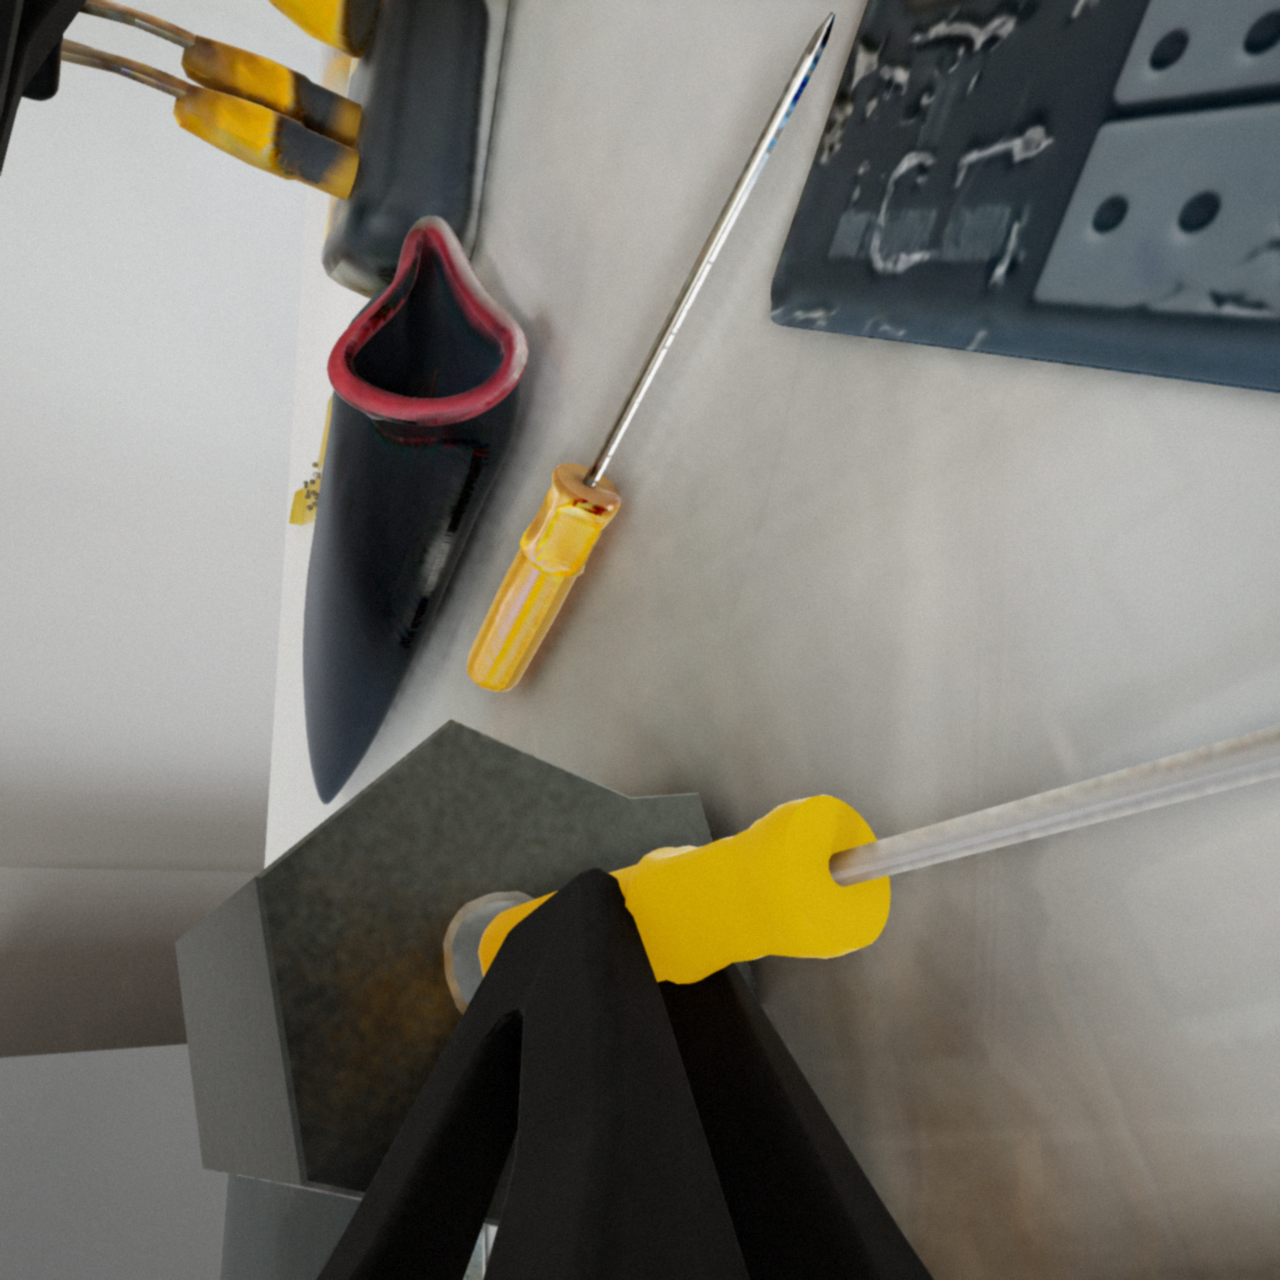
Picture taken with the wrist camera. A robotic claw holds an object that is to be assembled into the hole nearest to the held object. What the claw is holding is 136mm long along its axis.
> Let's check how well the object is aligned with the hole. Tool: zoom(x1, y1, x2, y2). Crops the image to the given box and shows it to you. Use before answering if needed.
zoom(420, 780, 810, 1170)
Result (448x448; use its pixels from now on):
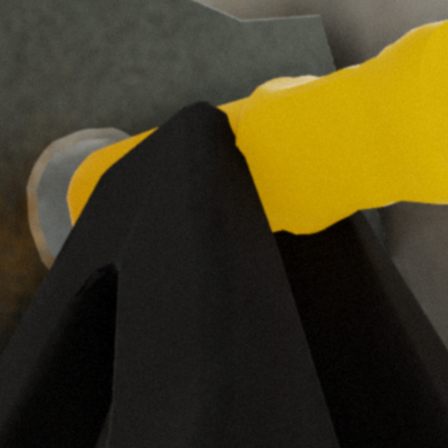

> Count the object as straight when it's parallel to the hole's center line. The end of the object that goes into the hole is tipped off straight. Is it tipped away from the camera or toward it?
toward

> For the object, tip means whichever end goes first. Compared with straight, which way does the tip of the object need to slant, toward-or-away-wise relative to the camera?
Away from the camera

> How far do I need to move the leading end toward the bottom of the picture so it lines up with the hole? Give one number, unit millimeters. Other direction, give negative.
0

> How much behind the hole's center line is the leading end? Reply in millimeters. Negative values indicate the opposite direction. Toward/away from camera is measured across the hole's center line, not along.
0
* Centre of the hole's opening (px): (98,205)
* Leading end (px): (107,205)
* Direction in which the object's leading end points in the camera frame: [-0.60, 0.38, 0.70]
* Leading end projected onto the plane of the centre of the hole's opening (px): (99,207)
